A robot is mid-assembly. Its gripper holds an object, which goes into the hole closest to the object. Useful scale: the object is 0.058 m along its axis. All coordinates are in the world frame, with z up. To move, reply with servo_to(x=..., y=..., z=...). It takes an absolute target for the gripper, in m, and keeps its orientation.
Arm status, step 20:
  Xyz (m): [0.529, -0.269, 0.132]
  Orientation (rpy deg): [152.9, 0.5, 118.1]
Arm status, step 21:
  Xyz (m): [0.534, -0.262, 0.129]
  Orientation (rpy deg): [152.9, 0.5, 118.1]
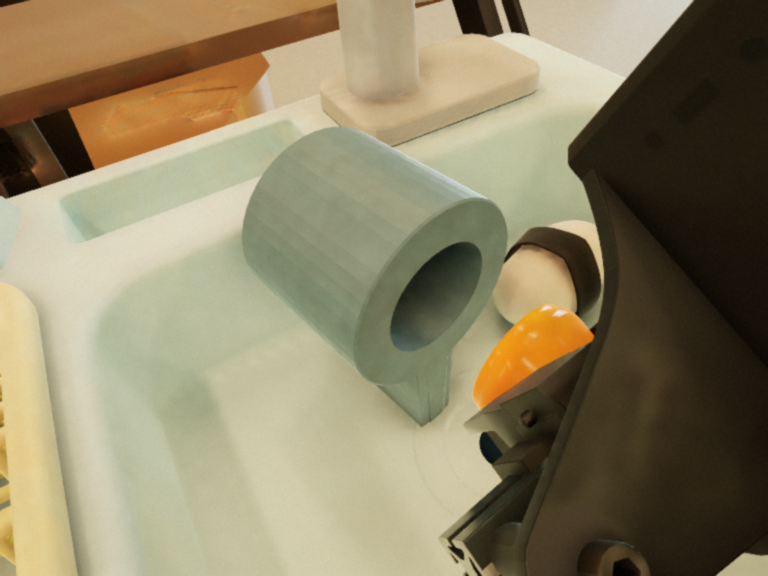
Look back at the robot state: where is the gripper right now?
[0.534, -0.262, 0.129]
